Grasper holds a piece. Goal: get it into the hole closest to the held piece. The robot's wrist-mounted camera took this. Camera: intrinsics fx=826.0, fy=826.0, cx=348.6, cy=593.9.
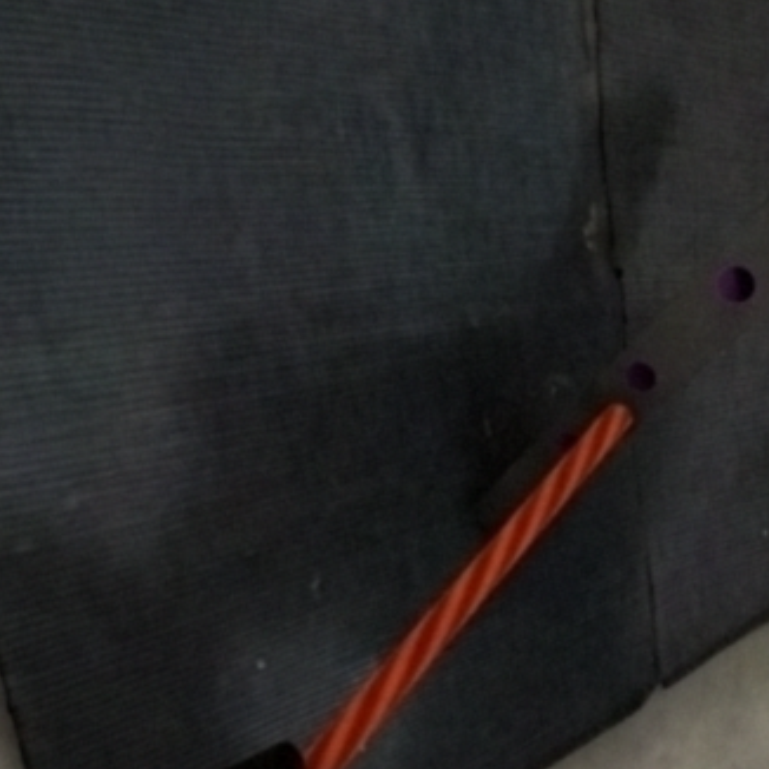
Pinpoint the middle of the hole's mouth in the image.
(640, 376)

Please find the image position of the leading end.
(619, 415)

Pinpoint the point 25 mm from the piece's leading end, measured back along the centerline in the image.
(582, 459)

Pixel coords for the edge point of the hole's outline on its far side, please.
(631, 386)

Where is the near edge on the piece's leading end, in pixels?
(627, 407)

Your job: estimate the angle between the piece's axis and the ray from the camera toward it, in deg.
40

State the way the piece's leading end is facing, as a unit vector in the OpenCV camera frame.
[0.61, -0.63, 0.48]

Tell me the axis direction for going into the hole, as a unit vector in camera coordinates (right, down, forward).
[0.64, -0.63, 0.44]

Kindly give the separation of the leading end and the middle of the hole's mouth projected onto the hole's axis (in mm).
15.5

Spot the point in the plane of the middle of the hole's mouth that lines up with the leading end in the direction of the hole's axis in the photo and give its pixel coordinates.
(643, 390)

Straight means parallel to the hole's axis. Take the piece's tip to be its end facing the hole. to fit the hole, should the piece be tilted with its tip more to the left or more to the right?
right

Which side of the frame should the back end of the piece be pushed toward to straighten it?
Left

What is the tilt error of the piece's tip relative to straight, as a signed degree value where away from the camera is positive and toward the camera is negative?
+3°

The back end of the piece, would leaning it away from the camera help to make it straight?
Yes

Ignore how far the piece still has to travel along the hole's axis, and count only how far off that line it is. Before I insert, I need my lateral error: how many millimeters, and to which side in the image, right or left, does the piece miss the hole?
3.7 mm, right

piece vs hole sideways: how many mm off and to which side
3.7 mm, right

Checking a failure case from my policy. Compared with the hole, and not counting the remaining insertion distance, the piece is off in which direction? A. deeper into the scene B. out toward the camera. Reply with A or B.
A
